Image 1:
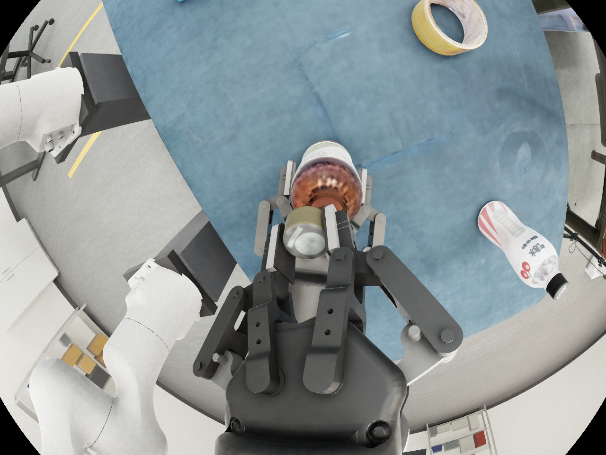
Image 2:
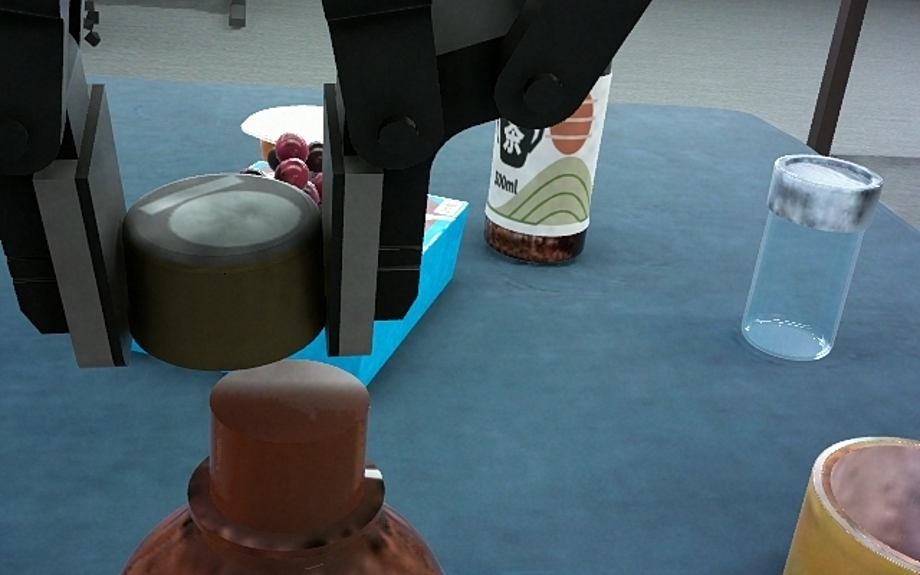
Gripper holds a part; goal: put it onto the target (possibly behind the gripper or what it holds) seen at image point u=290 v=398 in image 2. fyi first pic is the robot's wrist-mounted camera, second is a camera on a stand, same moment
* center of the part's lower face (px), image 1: (308, 225)
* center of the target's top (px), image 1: (326, 222)
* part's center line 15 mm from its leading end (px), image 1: (306, 239)
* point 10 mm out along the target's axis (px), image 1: (326, 228)
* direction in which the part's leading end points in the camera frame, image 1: [0.10, -0.58, 0.81]
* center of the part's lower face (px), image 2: (230, 314)
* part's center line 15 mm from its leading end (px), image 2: (224, 230)
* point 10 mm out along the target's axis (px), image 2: (292, 342)
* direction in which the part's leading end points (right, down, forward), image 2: [-0.05, 0.85, 0.53]
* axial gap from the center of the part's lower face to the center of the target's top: 11.1 mm
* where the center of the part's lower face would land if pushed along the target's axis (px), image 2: (230, 375)
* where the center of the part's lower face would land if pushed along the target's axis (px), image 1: (309, 218)
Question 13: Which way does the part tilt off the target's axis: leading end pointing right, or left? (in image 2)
right
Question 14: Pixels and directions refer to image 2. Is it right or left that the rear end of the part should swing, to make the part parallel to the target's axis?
right
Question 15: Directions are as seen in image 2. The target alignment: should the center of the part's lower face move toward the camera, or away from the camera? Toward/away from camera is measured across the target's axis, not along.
toward
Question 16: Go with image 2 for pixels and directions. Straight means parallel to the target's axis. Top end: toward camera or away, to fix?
away
